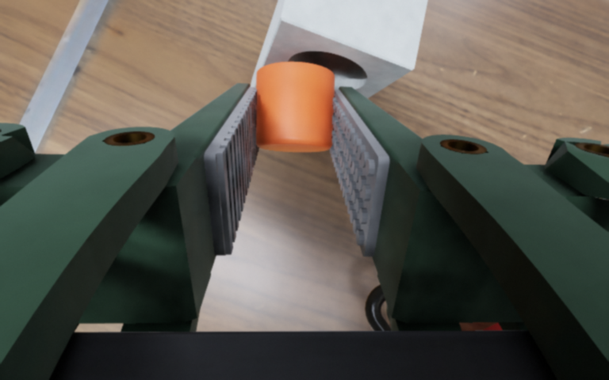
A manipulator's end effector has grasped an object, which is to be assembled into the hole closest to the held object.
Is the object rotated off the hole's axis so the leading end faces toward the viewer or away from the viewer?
toward

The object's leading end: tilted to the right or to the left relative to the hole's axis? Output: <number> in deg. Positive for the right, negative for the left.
-11

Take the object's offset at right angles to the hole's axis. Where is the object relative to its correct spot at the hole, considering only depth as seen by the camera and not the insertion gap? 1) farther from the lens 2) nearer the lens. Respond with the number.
1

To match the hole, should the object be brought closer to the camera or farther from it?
Closer
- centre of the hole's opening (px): (327, 73)
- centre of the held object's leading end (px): (295, 76)
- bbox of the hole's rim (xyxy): [287, 51, 367, 91]
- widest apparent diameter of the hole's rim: 81 px
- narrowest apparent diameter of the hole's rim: 37 px
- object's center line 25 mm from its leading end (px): (293, 147)
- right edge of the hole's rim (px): (365, 82)
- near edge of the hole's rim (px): (333, 53)
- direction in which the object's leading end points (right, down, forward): [0.03, -1.00, -0.01]
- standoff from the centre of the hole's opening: 3 mm
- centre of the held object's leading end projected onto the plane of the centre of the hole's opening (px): (297, 68)
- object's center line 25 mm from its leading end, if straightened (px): (280, 144)
